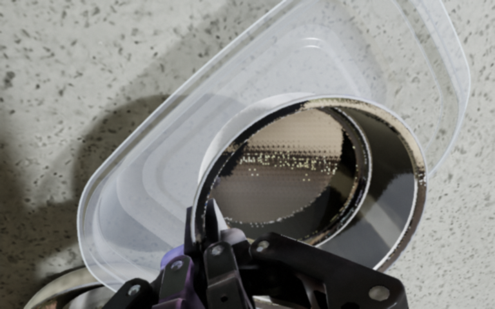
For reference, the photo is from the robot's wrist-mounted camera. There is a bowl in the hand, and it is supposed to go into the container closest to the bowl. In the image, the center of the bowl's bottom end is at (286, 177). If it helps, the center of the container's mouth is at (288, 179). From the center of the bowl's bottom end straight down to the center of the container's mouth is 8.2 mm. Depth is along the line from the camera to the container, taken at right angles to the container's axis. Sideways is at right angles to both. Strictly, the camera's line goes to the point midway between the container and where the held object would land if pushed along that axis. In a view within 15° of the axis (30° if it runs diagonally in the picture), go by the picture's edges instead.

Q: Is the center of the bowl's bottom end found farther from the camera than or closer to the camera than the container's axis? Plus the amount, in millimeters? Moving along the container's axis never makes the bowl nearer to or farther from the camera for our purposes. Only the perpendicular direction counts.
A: closer, 8.5 mm
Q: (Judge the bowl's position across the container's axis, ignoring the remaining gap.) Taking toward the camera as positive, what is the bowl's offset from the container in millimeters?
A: 8.5 mm
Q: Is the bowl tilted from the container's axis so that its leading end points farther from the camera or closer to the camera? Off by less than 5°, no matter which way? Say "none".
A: farther
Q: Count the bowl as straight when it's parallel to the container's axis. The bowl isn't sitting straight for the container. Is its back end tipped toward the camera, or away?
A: Toward
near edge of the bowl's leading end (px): (240, 112)
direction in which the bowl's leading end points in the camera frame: [-0.23, -0.36, 0.91]
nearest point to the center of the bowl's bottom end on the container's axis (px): (293, 187)
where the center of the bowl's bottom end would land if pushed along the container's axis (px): (280, 170)
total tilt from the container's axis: 7°
